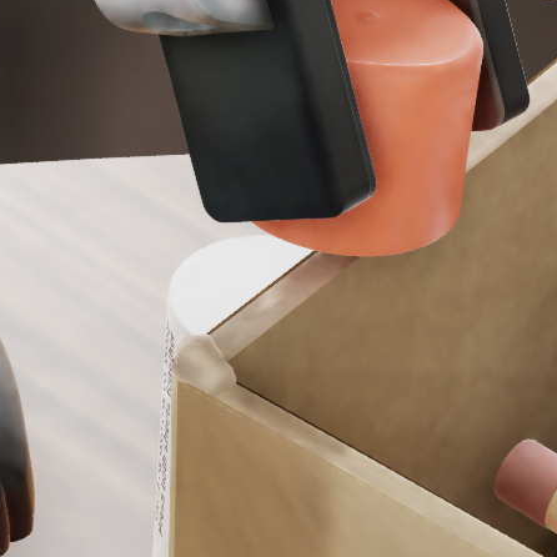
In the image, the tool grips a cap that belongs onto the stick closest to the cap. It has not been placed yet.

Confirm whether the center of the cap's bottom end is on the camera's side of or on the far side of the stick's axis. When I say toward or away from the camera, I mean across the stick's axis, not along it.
camera's side
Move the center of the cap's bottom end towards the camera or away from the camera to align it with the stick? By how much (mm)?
away, 14.3 mm
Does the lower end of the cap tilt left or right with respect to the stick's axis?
left
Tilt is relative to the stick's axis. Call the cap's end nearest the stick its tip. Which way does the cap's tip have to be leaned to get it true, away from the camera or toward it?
Away
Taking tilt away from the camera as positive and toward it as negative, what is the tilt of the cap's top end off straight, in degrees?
+5.6°
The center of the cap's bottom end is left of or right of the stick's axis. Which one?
right
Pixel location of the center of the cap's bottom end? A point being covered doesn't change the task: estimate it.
(343, 194)
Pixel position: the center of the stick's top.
(271, 297)
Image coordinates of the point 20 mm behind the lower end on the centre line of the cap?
(362, 49)
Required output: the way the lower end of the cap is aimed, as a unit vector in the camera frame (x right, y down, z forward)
[-0.06, 0.87, 0.49]
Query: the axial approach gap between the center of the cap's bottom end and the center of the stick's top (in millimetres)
27.6 mm
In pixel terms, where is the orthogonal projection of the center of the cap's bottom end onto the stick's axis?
(285, 120)
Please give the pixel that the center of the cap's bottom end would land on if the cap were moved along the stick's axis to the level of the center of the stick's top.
(327, 373)
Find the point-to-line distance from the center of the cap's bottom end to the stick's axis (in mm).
16.2 mm
